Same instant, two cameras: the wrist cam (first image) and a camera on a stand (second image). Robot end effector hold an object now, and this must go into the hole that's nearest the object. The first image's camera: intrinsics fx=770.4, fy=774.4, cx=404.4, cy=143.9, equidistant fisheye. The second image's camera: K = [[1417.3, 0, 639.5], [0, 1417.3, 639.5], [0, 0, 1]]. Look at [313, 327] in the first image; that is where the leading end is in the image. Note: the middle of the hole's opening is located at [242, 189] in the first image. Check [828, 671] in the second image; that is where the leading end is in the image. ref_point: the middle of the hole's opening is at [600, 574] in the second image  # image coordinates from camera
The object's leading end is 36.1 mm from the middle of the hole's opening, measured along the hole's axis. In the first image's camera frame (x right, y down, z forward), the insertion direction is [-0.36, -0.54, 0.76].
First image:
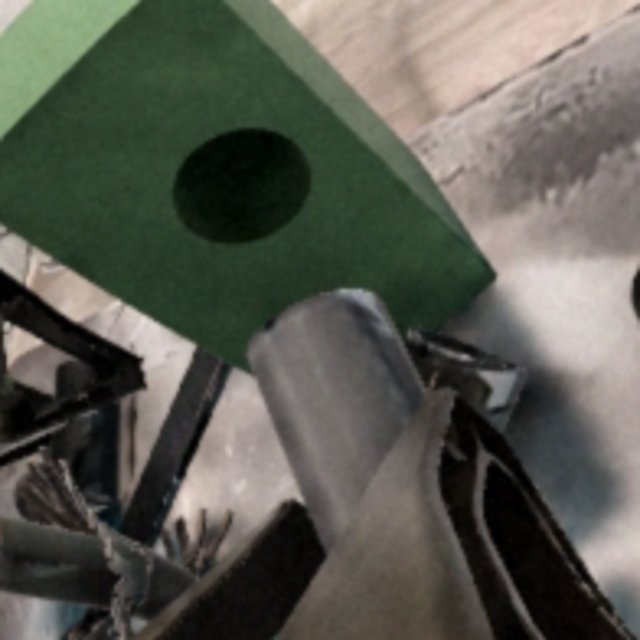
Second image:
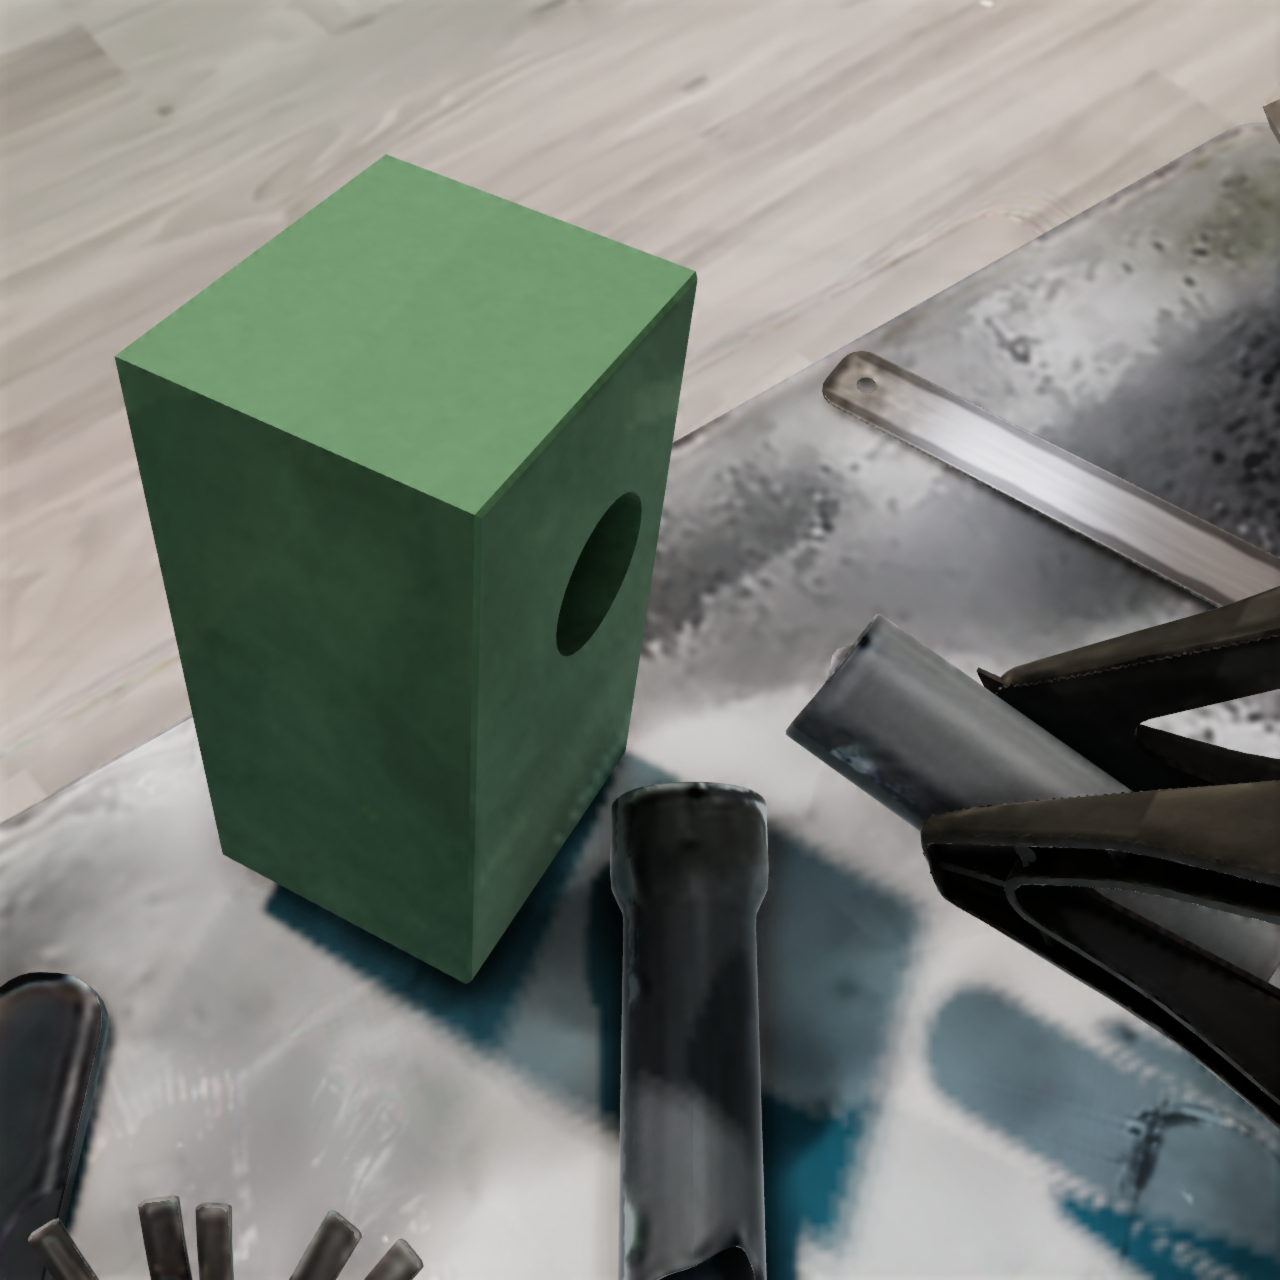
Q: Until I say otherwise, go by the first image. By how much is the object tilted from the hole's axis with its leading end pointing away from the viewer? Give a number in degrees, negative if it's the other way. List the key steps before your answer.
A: If it were straight, the object would be seen about 50° from end-on
It's seen about 63° from end-on
Its rear end leans 63 - 50 = 13° away from the viewer, so its leading end points toward the viewer
=> -13

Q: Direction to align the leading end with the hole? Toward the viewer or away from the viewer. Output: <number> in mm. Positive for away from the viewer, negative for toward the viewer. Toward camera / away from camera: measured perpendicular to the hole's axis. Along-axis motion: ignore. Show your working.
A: The first image: leading end at [313, 327], hole at [242, 189]
The second image: leading end at [828, 671], hole at [600, 574]
Let g be the gap along the axis, d the offset away from the first image's camera, and s the offset to the right in the first image
s ≈ 3.1 mm
In the first image it looks 23.0 mm out along the axis: 0.62 g + 0.78 d - 0.01 s = 23.0
In the second image it looks 35.5 mm out along the axis: 0.96 g + 0.11 d + 0.26 s = 35.5
Solving: g = 36.0 mm, d = 0.9 mm
=> -0.9

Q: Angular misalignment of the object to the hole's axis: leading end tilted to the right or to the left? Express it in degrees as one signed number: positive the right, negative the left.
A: -1

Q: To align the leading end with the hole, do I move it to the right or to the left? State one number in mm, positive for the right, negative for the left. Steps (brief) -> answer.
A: Leading end at [313, 327], hole at [242, 189]
Gap along the axis ≈ 36.1 mm
Pushed straight in, it lands at [259, 186]
Its miss has a component of 16.5 px to the right
Scale that way ≈ 5.39 px/mm
Offset = 16.5 / 5.39 = 3.1 mm
=> -3.1

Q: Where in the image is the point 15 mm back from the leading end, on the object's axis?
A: [351, 413]

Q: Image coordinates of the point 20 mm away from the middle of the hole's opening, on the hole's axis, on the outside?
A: [268, 261]

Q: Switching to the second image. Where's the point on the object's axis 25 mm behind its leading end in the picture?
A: [973, 774]

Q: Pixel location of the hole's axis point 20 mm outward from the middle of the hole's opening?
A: [722, 628]

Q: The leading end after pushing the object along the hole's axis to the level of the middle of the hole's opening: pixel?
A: [607, 573]

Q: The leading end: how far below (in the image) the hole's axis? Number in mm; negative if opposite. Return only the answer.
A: -0.6
